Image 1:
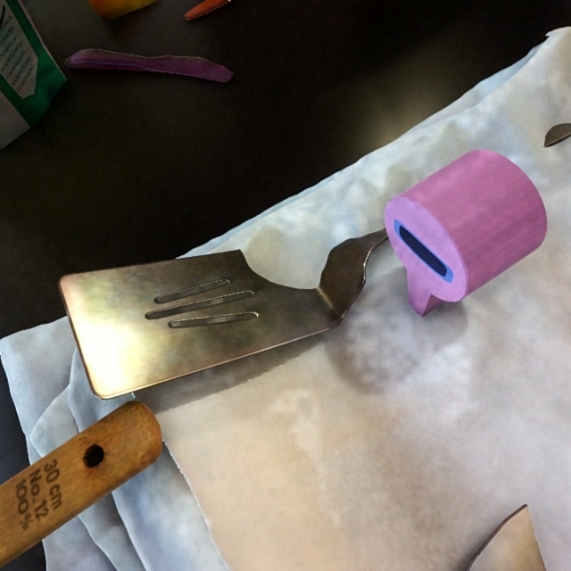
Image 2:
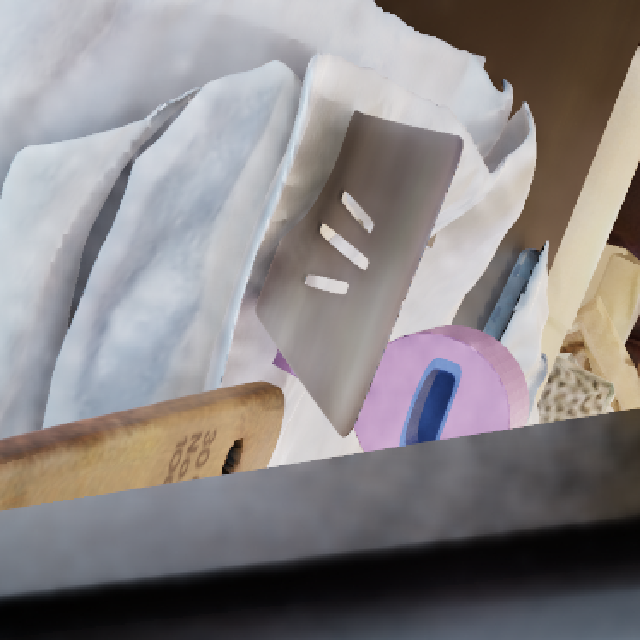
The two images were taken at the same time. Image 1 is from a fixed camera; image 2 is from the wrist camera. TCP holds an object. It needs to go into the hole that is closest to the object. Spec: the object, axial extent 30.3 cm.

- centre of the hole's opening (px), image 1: (421, 251)
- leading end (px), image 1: (154, 422)
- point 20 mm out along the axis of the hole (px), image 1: (372, 283)
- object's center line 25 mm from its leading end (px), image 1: (86, 467)
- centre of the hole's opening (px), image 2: (428, 412)
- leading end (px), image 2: (260, 436)
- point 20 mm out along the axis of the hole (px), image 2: (408, 422)
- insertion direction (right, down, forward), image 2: [0.42, 0.00, 0.91]
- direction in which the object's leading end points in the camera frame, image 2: [0.44, 0.01, 0.90]
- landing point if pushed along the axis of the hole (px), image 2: (400, 380)
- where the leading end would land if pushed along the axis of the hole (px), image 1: (410, 257)
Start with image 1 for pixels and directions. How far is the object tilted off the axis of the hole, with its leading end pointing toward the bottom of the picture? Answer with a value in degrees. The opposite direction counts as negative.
-1
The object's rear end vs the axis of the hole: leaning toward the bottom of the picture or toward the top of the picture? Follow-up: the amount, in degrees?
1° down
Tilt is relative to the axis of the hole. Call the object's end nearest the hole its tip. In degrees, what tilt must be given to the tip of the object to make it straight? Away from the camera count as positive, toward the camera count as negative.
+2°
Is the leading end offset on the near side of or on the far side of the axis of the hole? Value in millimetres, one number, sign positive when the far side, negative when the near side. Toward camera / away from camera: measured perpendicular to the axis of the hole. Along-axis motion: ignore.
10.4
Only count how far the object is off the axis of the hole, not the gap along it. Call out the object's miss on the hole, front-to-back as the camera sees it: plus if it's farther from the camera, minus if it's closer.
+10.4 mm
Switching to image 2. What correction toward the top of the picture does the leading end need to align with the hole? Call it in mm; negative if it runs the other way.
-7.8
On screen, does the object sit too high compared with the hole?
Yes
